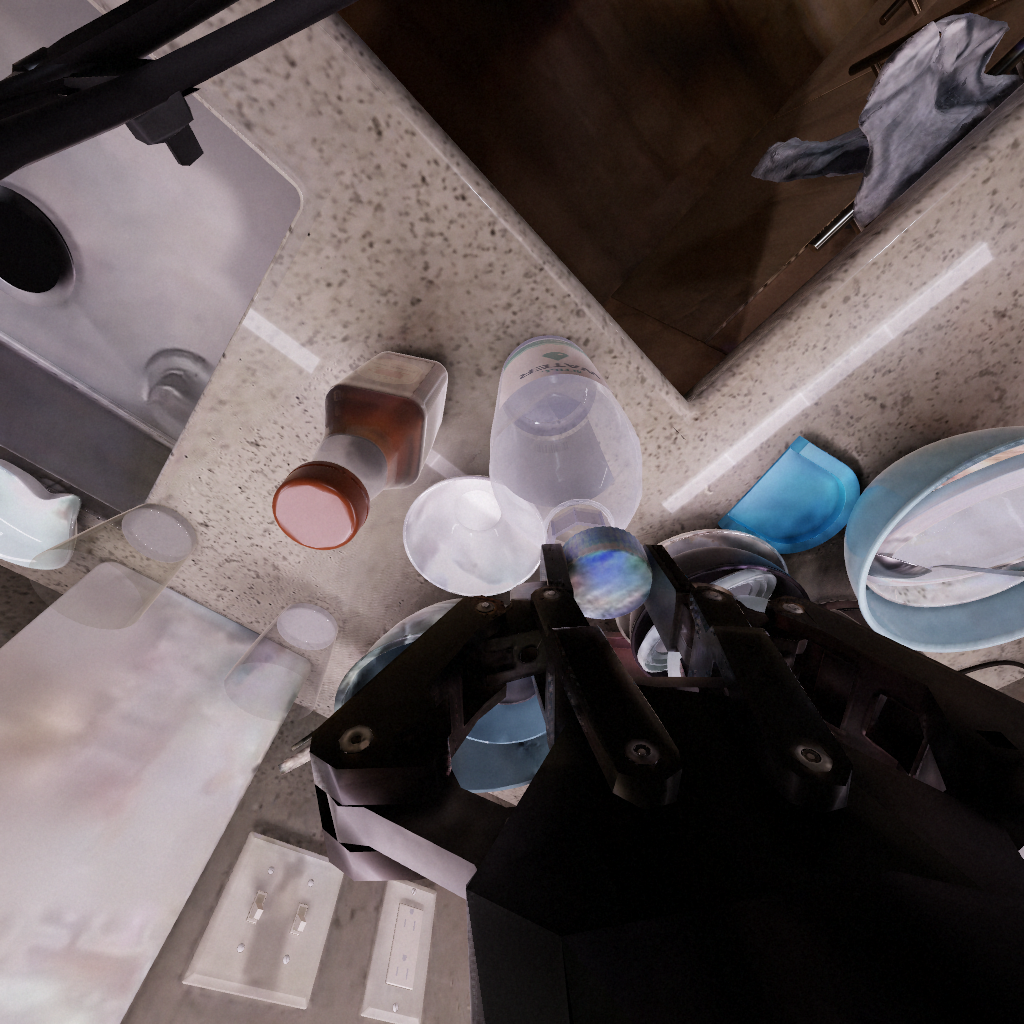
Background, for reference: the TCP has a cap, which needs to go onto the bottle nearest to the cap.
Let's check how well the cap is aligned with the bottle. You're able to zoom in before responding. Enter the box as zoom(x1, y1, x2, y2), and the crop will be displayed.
zoom(520, 430, 700, 610)
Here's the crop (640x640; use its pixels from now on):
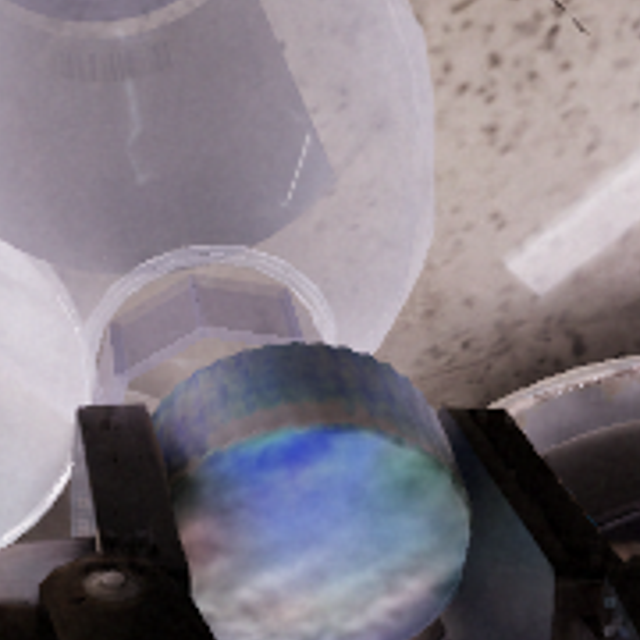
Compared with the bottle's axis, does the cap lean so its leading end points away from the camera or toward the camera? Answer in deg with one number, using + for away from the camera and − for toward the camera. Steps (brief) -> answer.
If it were straight, the cap would be seen about 38° from end-on
It's seen about 39° from end-on
Its rear end leans 39 - 38 = 1° away from the camera, so its leading end points toward the camera
Final answer: -1
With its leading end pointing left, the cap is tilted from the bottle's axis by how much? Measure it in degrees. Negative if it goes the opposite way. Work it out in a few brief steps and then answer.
Leading end at (285, 469)
10 mm back along its center line: (301, 531)
If it were straight, that would be at (301, 529)
The difference has a component of 0.7 px left
At about 10.1 px/mm, that's 0.7 / 10.1 = 0.1 mm
Its rear end leans asin(0.1 / 10) = 1° that way, so its leading end points right
Final answer: -1
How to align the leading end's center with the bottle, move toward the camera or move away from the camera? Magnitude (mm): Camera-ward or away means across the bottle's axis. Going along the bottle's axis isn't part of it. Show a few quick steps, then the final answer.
Leading end at (285, 469), bottle at (224, 433)
Gap along the axis ≈ 3.6 mm
Pushed straight on, it lands at (280, 449)
Its miss has a component of 27.9 px away from the camera
Scale that way ≈ 7.51 px/mm
Offset = 27.9 / 7.51 = 3.7 mm
Final answer: Toward, 3.7 mm
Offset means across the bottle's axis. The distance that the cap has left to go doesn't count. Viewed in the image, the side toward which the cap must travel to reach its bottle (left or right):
Left
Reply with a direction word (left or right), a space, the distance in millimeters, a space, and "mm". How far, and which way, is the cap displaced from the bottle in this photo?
right 5.4 mm
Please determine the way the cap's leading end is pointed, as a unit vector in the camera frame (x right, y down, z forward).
[0.01, -0.52, 0.85]
